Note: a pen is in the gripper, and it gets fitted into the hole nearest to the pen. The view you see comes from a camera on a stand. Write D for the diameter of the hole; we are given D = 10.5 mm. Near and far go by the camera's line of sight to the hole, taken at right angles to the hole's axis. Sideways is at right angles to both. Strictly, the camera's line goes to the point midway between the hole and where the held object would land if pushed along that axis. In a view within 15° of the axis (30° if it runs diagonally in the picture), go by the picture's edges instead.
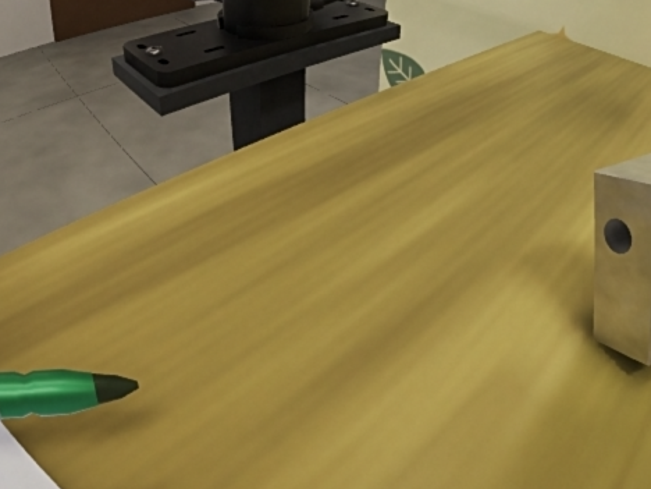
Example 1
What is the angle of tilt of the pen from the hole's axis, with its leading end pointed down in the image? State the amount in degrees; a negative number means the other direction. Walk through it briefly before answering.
Leading end at (137, 384)
20 mm back along its center line: (42, 393)
If it were straight, that would be at (49, 399)
The difference has a component of 7.3 px up in the image
At about 5.25 px/mm, that's 7.3 / 5.25 = 1.4 mm
Its tail end leans asin(1.4 / 20) = 4° that way, so its leading end points down in the image
Answer: 4
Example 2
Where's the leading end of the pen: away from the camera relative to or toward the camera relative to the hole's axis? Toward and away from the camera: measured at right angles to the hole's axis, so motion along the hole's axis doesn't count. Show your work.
Leading end at (137, 384), hole at (617, 236)
Gap along the axis ≈ 122.7 mm
Pushed straight in, it lands at (605, 238)
Its miss has a component of 12.1 px away from the camera
Scale that way ≈ 2.45 px/mm
Offset = 12.1 / 2.45 = 4.9 mm
Answer: away
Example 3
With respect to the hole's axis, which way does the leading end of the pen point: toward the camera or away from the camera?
away
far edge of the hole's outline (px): (605, 241)
